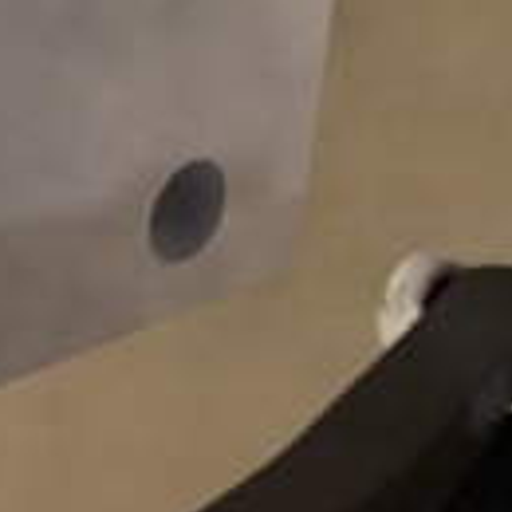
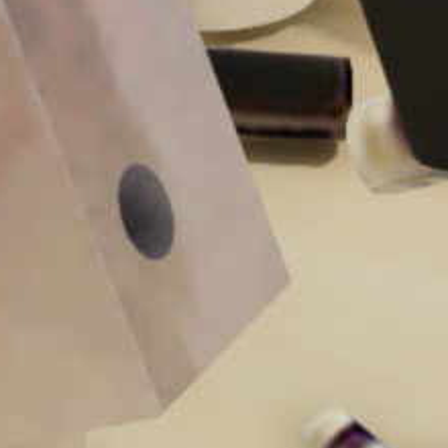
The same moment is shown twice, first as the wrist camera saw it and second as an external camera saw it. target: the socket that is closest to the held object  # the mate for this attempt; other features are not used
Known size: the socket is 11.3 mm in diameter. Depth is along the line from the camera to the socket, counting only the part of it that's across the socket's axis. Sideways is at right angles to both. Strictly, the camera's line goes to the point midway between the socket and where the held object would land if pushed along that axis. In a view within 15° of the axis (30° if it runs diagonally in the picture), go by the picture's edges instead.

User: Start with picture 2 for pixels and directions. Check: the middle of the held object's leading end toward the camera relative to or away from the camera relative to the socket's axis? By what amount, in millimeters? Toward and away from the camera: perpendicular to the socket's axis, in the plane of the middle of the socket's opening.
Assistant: away, 0.8 mm
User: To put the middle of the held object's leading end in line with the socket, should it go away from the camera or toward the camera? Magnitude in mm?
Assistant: toward, 0.8 mm
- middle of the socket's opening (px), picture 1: (188, 211)
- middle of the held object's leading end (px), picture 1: (399, 294)
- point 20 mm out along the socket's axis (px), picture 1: (340, 277)
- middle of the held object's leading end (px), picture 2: (358, 153)
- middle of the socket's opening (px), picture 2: (147, 211)
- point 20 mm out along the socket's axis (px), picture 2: (299, 169)
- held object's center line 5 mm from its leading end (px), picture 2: (401, 142)
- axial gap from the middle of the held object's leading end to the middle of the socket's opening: 26.8 mm
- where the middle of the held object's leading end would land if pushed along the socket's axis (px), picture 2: (150, 210)
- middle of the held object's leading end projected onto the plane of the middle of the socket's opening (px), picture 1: (190, 204)
